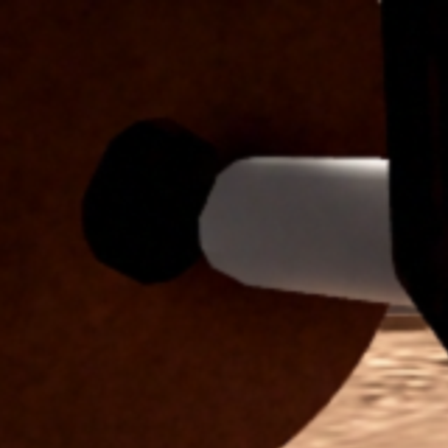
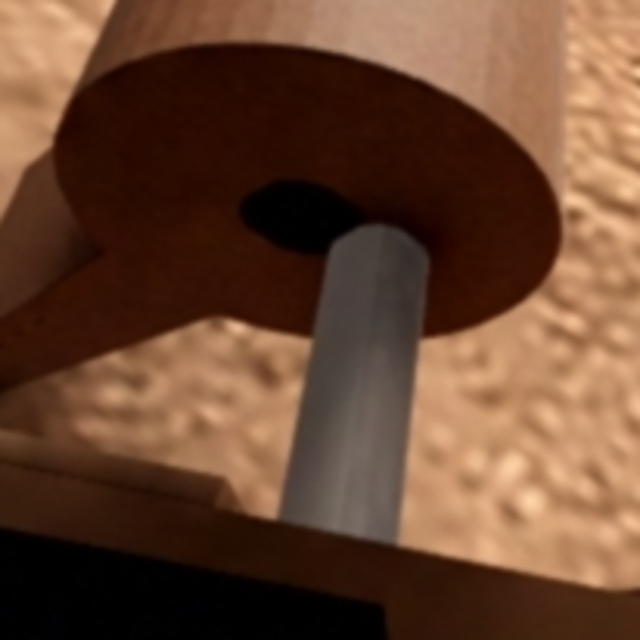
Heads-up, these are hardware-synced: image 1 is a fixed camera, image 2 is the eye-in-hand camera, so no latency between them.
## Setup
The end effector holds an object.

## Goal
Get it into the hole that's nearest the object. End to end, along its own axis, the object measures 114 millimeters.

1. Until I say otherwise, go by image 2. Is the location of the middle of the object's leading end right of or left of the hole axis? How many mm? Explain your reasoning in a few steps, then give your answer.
Leading end at x=378, y=257, hole at x=303, y=219
Gap along the axis ≈ 1.0 mm
Pushed straight in, it lands at x=379, y=251
Its miss has a component of 81.4 px right
Scale that way ≈ 7.94 px/mm
Offset = 81.4 / 7.94 = 10.3 mm
Answer: 10.3 mm right

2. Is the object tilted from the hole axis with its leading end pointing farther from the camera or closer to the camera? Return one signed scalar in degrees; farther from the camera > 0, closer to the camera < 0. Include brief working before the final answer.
Leading end at x=378, y=257
30 mm back along its center line: x=342, y=497
If it were straight, that would be at x=336, y=513
The difference has a component of 14.5 px closer to the camera
At about 3.51 px/mm, that's 14.5 / 3.51 = 4.1 mm
Its tail end leans asin(4.1 / 30) = 8° that way, so its leading end points farther from the camera
Answer: 8

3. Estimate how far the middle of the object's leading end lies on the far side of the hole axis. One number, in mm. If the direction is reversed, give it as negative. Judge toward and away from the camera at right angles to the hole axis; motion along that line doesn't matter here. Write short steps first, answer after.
Image 2: leading end at x=378, y=257, hole at x=303, y=219
Image 1: leading end at x=252, y=221, hole at x=155, y=202
Let g be the gap along the axis, d the offset away from image 2's camera, and s the offset to the right in image 2
s ≈ 10.3 mm
In image 2 it looks 2.6 mm out along the axis: 0.86 g + 0.52 d - 0.02 s = 2.6
In image 1 it looks -1.4 mm across the axis (down is positive): 0.88 d - 0.47 s = -1.4
Solving: g = 0.9 mm, d = 3.9 mm
Answer: 3.9
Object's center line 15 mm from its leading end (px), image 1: x=329, y=227
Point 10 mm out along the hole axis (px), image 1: x=203, y=219
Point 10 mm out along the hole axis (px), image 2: x=286, y=293
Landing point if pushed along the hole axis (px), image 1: x=247, y=219

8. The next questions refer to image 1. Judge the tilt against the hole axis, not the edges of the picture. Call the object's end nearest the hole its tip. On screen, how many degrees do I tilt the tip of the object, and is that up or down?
7°, up
